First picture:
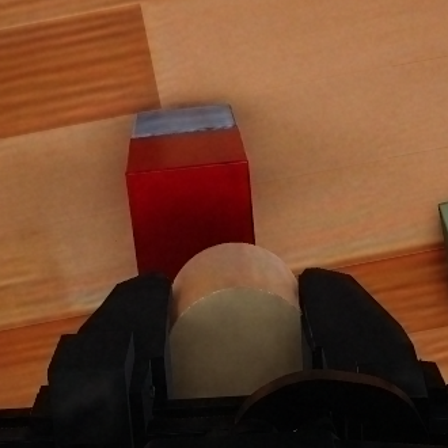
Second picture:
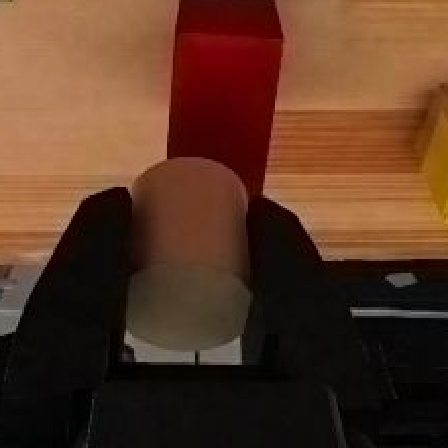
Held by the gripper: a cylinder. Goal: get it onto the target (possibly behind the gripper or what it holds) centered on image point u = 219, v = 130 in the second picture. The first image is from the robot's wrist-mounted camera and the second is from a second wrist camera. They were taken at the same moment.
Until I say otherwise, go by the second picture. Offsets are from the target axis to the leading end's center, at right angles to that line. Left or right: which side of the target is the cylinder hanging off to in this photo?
left
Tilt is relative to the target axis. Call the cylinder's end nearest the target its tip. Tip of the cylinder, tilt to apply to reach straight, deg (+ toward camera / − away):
-5.4°
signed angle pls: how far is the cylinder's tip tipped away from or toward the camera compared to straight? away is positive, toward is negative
-5.4°
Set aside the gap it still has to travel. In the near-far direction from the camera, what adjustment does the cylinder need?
Move it nearer the camera.
